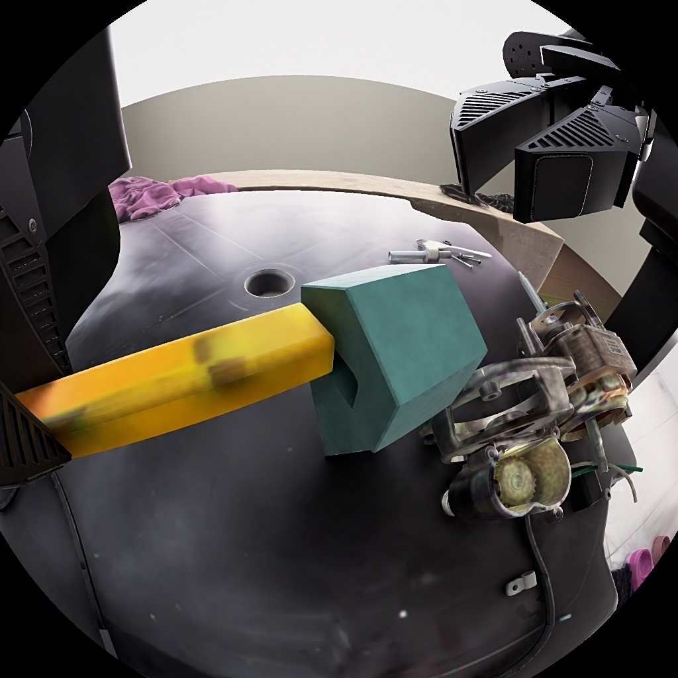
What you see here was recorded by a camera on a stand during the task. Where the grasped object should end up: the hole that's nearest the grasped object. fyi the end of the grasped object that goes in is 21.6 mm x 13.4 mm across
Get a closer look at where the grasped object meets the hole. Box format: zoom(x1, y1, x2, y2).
zoom(60, 200, 430, 570)
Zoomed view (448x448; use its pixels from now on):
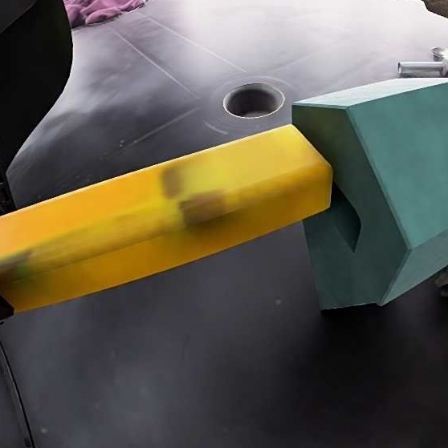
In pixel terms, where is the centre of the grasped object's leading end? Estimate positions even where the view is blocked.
(314, 162)
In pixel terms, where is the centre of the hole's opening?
(333, 203)
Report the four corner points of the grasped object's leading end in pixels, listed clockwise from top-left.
(297, 120), (335, 166), (332, 207), (297, 159)
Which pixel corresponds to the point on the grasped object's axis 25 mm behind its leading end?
(214, 192)
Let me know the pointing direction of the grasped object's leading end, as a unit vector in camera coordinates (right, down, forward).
[0.87, -0.27, 0.41]
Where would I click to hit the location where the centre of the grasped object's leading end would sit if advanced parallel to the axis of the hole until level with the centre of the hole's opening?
(320, 159)
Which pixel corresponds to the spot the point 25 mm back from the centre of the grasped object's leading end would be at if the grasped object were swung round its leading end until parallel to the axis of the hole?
(215, 196)
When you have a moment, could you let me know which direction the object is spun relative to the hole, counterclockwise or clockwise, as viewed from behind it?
Counterclockwise
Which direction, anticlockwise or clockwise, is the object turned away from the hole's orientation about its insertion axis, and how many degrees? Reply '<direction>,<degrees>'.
anticlockwise,5
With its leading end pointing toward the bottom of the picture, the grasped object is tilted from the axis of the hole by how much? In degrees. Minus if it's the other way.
+2
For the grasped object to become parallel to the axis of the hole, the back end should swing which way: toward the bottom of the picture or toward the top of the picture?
Down
